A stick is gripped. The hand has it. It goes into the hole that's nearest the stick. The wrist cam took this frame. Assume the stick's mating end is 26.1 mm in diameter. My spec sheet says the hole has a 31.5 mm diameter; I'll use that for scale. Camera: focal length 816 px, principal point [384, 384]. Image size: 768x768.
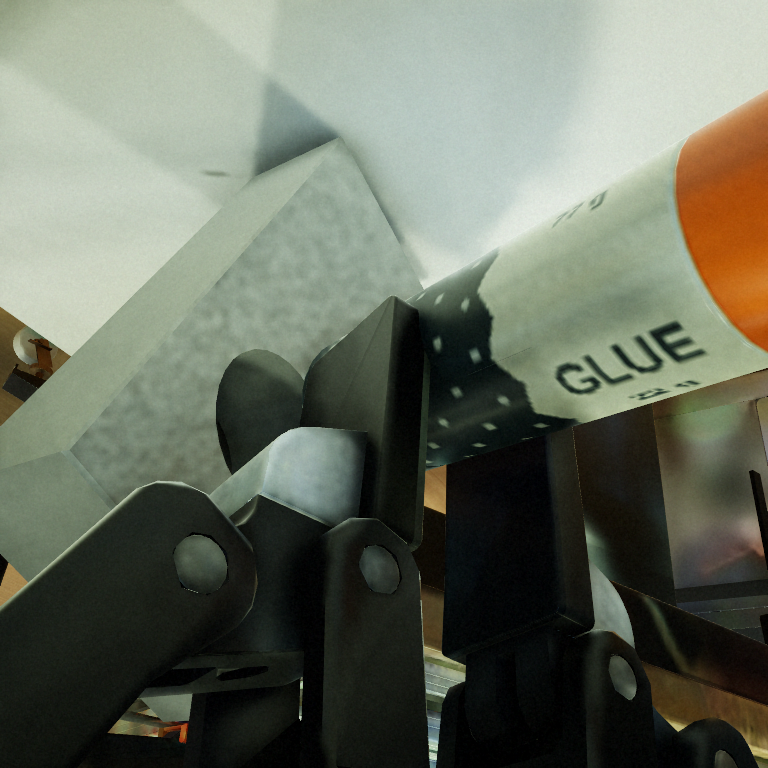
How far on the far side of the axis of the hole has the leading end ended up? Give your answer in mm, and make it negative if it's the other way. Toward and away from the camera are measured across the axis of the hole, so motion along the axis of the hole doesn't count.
1.2

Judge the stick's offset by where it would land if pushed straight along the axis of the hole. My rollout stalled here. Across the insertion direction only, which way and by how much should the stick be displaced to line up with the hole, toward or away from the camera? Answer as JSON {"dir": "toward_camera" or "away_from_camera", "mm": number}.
{"dir": "toward_camera", "mm": 1.2}

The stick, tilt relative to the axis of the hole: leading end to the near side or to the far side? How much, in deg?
23° to the far side

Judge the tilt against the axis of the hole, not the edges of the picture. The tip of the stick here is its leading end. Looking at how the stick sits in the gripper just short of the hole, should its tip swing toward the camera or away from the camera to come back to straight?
Its tip should swing 23° toward the camera.
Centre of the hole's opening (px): [275, 432]
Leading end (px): [365, 410]
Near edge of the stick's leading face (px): [305, 430]
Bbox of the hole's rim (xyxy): [215, 349, 326, 517]
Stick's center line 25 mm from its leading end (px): [457, 368]
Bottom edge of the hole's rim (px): [298, 515]
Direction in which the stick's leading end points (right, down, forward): [-0.57, 0.28, 0.78]
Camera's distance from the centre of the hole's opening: 15.1 cm
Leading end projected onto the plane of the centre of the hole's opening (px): [280, 433]
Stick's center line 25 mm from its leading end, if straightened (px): [496, 375]
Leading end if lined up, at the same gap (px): [361, 409]
